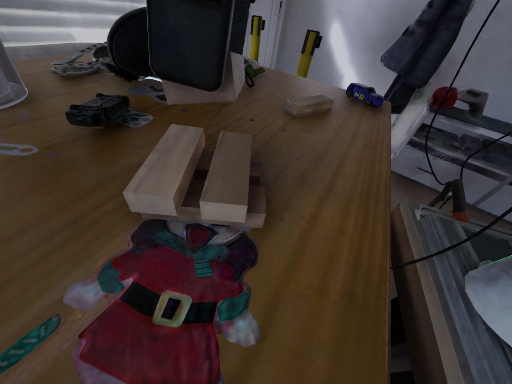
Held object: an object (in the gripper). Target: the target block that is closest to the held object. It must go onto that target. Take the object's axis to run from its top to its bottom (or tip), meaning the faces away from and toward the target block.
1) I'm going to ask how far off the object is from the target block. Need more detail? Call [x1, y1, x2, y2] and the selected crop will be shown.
[110, 0, 370, 260]
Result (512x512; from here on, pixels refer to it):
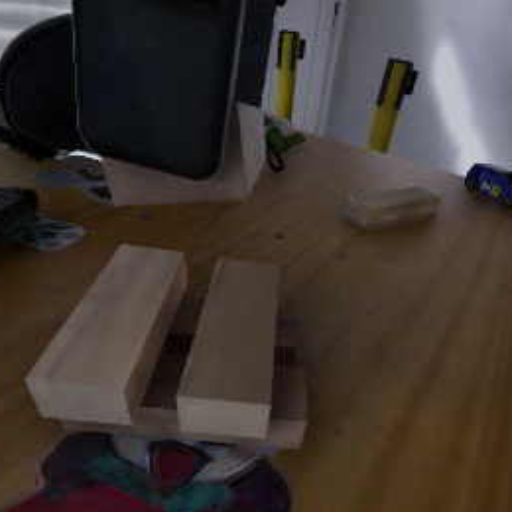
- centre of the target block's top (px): (239, 316)
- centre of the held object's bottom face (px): (213, 177)
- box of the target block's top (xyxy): [174, 256, 280, 406]
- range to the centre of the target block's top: 13.0 cm
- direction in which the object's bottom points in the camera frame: [0.05, 0.83, 0.56]

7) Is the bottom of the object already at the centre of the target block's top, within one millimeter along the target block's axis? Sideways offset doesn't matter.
no
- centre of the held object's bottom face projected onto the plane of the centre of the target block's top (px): (213, 305)
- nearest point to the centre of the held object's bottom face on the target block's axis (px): (246, 187)

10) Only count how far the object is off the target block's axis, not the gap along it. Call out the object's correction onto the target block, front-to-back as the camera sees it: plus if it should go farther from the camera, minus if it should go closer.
-5.3 mm

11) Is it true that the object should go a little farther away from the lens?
No

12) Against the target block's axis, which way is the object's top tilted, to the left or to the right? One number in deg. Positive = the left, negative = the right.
9

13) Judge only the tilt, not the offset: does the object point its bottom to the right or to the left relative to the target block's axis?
right

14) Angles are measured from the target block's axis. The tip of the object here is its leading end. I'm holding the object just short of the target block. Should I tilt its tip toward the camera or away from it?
Away from the camera.

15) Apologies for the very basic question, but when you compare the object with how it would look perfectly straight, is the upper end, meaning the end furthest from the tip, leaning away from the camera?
Yes

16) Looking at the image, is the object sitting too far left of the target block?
Yes

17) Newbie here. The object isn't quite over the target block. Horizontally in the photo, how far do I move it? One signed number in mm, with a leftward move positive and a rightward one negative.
-8.5 mm
